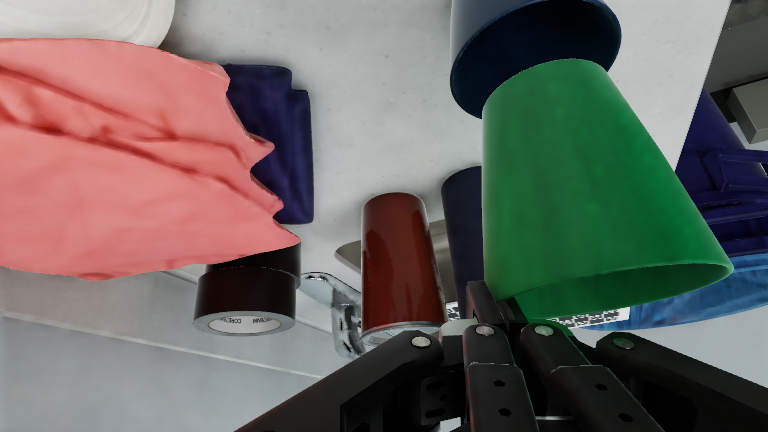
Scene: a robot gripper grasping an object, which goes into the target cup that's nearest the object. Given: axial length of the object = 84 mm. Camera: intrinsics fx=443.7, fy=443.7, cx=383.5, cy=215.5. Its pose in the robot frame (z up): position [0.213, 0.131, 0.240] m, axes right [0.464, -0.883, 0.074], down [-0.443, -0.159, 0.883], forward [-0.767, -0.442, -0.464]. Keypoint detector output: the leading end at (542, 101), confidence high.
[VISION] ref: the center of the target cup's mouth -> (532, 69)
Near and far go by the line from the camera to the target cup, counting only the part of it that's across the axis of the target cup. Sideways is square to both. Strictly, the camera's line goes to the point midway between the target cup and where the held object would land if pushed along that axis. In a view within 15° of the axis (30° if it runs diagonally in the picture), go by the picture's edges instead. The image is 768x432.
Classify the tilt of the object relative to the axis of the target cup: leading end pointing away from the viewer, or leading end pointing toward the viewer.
toward
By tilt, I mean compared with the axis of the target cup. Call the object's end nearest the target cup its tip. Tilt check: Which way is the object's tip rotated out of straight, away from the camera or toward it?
The tip is rotated 5° toward the camera.
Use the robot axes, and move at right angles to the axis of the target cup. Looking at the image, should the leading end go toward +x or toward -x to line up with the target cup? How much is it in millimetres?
-x, 9.2 mm
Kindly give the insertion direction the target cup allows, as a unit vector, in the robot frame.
[0.00, 0.00, -1.00]
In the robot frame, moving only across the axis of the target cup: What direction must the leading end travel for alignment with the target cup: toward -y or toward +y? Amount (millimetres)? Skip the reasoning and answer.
-y, 13.3 mm
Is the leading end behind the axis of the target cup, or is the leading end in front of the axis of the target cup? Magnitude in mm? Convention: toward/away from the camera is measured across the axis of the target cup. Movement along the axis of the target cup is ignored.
in front, 16.2 mm
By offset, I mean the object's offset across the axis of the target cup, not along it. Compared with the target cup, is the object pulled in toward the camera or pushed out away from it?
Pulled in
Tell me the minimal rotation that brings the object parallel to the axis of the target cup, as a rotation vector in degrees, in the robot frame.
[-4, 4, 0]
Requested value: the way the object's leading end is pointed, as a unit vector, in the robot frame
[0.06, 0.06, -1.00]
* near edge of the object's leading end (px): (531, 65)
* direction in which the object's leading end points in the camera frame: [-0.10, -0.92, 0.39]
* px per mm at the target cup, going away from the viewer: 1.4
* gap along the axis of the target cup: 33.1 mm
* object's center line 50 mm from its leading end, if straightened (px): (575, 204)
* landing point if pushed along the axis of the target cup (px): (525, 46)
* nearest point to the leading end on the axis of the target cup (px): (549, 122)
